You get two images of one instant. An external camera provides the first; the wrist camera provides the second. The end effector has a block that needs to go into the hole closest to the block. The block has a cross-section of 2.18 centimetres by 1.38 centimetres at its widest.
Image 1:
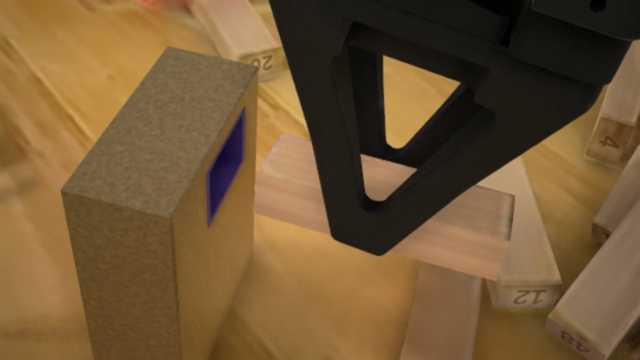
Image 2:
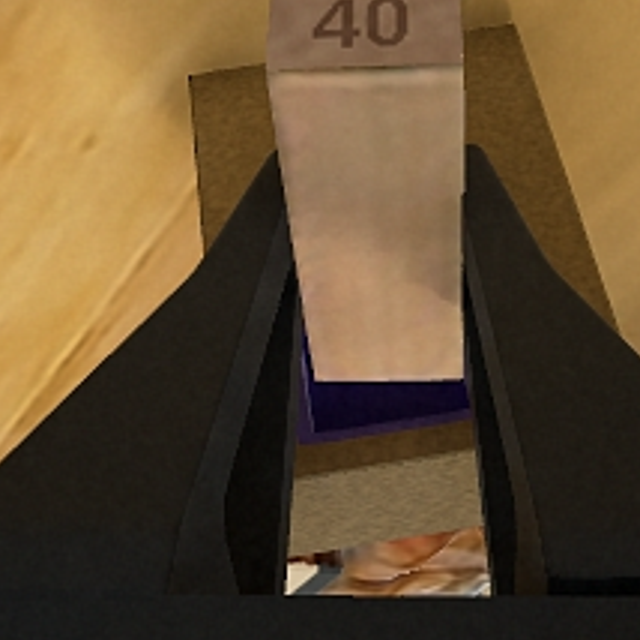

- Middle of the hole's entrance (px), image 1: (226, 166)
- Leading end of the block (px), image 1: (266, 172)
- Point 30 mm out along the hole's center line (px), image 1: (331, 191)
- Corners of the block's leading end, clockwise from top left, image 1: (281, 132), (275, 172), (251, 213), (256, 171)
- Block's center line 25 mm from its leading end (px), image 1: (355, 196)
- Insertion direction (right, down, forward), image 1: [-0.96, -0.23, 0.14]
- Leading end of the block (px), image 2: (388, 340)
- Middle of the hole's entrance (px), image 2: (386, 367)
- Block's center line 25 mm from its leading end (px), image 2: (380, 240)
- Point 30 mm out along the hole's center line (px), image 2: (375, 261)
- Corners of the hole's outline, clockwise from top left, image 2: (297, 330), (456, 304), (480, 407), (311, 434)
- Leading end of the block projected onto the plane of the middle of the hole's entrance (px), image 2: (391, 378)
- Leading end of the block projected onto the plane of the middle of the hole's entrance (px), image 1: (226, 162)
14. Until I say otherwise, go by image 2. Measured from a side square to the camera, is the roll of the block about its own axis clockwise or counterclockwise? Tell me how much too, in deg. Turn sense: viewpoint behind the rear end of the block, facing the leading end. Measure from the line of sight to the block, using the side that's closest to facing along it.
3° clockwise
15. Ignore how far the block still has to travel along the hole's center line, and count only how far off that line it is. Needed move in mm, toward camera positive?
-1.9 mm
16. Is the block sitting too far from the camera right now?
No
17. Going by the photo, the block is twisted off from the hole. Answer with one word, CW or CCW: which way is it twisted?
CW
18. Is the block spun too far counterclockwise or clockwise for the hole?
Clockwise
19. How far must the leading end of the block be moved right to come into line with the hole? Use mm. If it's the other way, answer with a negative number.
-0.7
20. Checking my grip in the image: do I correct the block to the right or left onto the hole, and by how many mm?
Left, 0.7 mm
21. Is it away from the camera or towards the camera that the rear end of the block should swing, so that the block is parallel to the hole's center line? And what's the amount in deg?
1° towards
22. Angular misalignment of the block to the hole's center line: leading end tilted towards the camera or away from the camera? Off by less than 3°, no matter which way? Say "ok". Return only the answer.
ok
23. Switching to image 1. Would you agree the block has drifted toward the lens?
Yes
